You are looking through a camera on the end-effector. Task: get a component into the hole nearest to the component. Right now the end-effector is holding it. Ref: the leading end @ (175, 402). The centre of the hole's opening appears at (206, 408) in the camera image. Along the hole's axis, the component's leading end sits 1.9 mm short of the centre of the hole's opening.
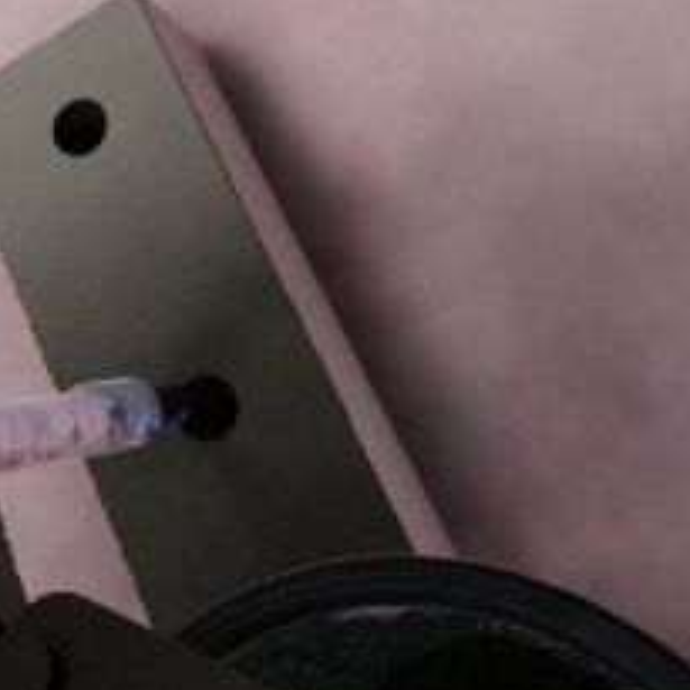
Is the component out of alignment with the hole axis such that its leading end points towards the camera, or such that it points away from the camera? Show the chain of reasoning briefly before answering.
Leading end at (175, 402)
50 mm back along its center line: (47, 428)
If it were straight, that would be at (36, 353)
The difference has a component of 31.8 px towards the camera
At about 6.59 px/mm, that's 31.8 / 6.59 = 4.8 mm
Its rear end leans asin(4.8 / 50) = 6° that way, so its leading end points away from the camera
=> Away
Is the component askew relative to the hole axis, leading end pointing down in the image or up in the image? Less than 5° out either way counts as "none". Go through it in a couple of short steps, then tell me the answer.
Leading end at (175, 402)
50 mm back along its center line: (47, 428)
If it were straight, that would be at (36, 353)
The difference has a component of 67.5 px down in the image
At about 7.64 px/mm, that's 67.5 / 7.64 = 8.8 mm
Its rear end leans asin(8.8 / 50) = 10° that way, so its leading end points up in the image
=> Up
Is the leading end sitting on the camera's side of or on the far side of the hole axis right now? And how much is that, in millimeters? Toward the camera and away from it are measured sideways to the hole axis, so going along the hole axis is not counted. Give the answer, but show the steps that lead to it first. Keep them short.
Leading end at (175, 402), hole at (206, 408)
Gap along the axis ≈ 1.9 mm
Pushed straight in, it lands at (180, 404)
Its miss has a component of 26.2 px away from the camera
Scale that way ≈ 5.74 px/mm
Offset = 26.2 / 5.74 = 4.6 mm
=> 4.6 mm to the far side
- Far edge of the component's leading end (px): (159, 396)
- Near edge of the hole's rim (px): (236, 418)
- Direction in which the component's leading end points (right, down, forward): [0.39, 0.14, 0.91]
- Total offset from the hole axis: 4.6 mm
